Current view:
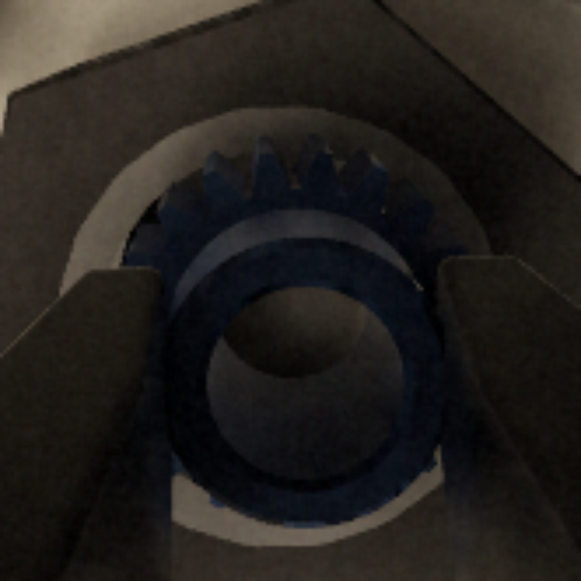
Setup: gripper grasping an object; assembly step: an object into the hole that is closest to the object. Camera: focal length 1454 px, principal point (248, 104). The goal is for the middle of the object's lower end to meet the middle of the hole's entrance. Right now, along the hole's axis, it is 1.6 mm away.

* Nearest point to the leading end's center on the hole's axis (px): (281, 335)

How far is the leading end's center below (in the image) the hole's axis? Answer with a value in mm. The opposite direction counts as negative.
-2.3

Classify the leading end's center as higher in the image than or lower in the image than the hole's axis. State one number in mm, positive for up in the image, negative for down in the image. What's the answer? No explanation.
2.3

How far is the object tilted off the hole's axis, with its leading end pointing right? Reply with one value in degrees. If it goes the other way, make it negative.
-1

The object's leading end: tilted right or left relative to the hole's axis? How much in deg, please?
Left, 1°
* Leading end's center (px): (291, 301)
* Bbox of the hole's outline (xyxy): [101, 150, 461, 504]
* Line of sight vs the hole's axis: 14°
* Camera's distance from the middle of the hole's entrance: 9.9 cm
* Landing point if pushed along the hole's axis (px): (291, 296)
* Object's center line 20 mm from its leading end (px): (305, 383)
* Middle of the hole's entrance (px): (281, 329)
